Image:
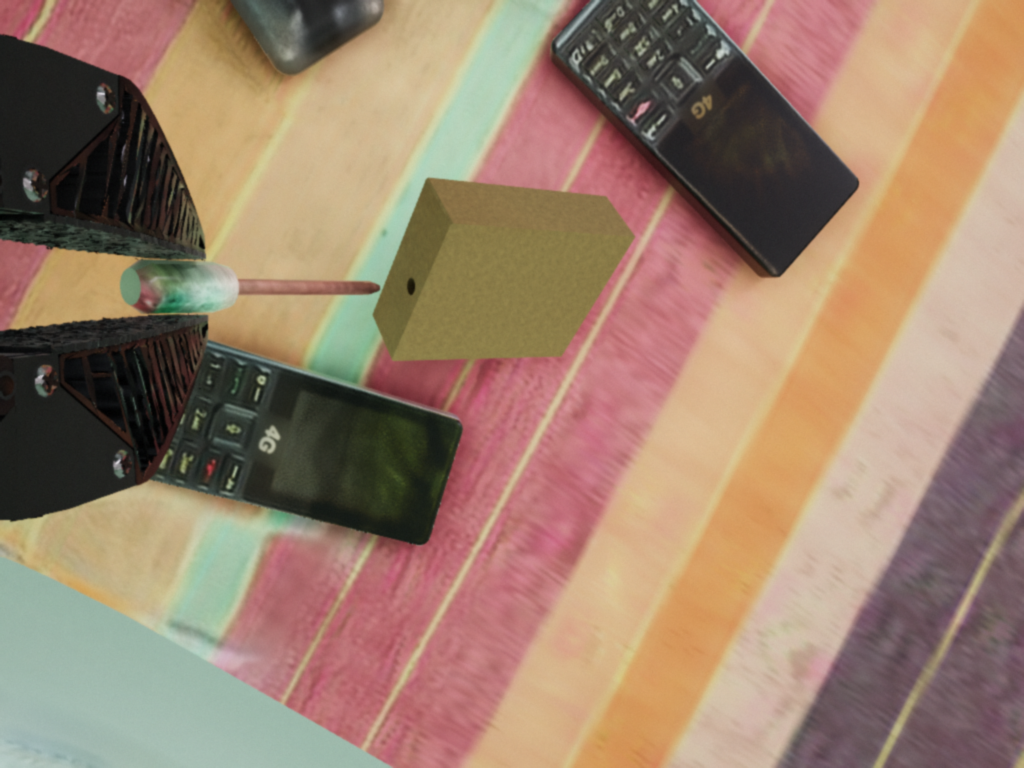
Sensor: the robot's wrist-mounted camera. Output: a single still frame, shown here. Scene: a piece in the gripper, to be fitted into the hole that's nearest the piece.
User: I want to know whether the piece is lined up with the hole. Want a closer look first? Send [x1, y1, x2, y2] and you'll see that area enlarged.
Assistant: [280, 230, 450, 400]
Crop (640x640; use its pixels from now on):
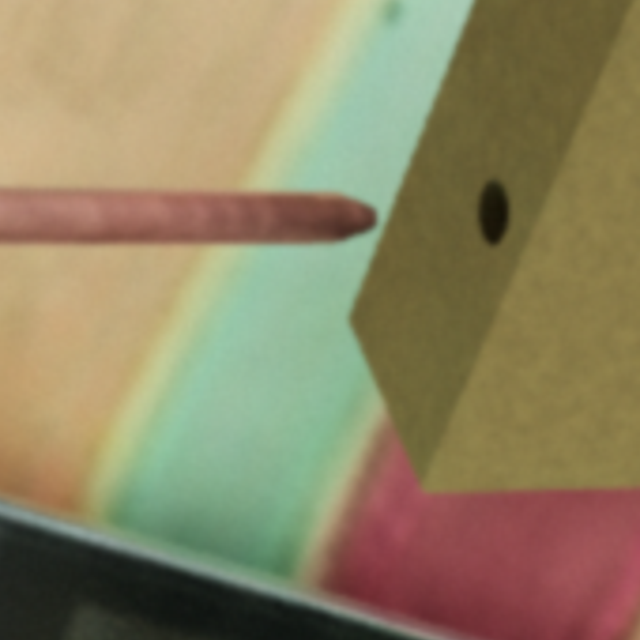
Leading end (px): (368, 217)
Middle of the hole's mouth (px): (493, 212)
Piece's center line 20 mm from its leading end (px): (171, 216)
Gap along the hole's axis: 6.6 mm
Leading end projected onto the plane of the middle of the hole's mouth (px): (447, 219)
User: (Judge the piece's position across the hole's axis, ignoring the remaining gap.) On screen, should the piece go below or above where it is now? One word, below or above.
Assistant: above
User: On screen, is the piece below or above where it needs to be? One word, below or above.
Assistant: below
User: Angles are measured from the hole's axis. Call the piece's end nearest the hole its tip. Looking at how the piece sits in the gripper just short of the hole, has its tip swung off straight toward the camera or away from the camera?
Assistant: Its tip has swung 21.5° away from the camera.
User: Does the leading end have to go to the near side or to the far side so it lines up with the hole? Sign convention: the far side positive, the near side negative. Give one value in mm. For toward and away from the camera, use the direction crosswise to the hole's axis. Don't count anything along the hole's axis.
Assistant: -7.9
